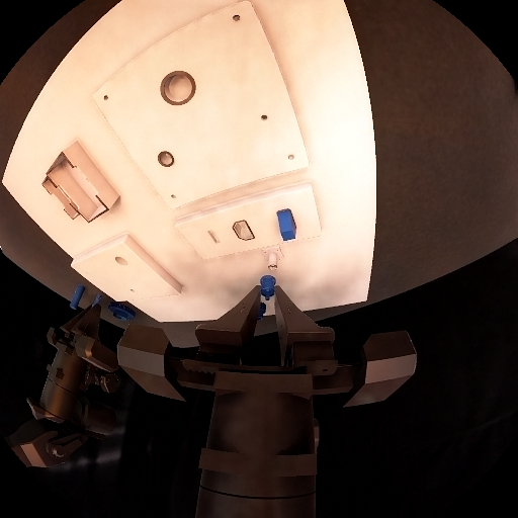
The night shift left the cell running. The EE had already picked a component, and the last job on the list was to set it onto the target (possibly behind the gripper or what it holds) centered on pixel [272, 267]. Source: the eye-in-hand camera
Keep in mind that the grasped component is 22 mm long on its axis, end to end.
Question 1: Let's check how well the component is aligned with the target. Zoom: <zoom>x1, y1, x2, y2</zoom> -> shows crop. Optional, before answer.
<zoom>200, 210, 310, 320</zoom>
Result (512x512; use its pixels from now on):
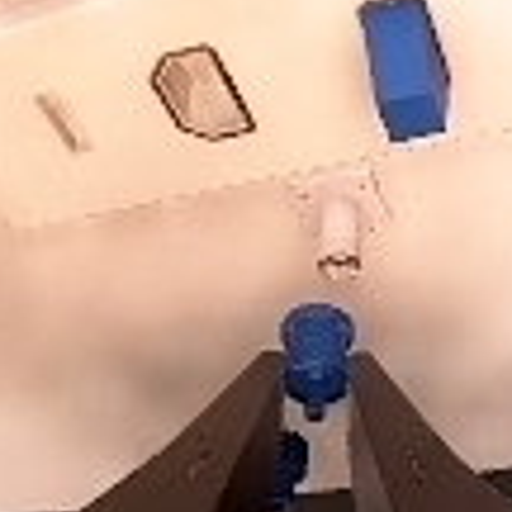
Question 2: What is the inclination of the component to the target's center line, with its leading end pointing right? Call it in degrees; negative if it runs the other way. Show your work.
Leading end at [317, 326]
20 mm back along its center line: [314, 409]
If it were straight, that would be at [315, 417]
The difference has a component of 0.3 px left
At about 5.48 px/mm, that's 0.3 / 5.48 = 0.1 mm
Its tail end leans asin(0.1 / 20) = 0° that way
Final answer: 0
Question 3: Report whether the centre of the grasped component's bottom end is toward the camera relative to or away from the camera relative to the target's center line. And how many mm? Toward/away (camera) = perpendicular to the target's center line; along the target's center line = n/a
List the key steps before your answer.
Leading end at [317, 326], target at [340, 268]
Gap along the axis ≈ 11.3 mm
Pushed straight on, it lands at [319, 279]
Its miss has a component of 11.4 px away from the camera
Scale that way ≈ 2.94 px/mm
Offset = 11.4 / 2.94 = 3.9 mm
Final answer: 3.9 mm away
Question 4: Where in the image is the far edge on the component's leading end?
[317, 350]
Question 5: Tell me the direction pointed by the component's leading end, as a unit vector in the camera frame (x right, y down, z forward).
[0.06, -0.69, 0.72]
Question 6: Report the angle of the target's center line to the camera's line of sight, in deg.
54
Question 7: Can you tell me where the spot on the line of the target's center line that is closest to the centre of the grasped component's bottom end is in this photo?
[339, 316]
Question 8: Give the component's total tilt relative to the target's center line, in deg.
8
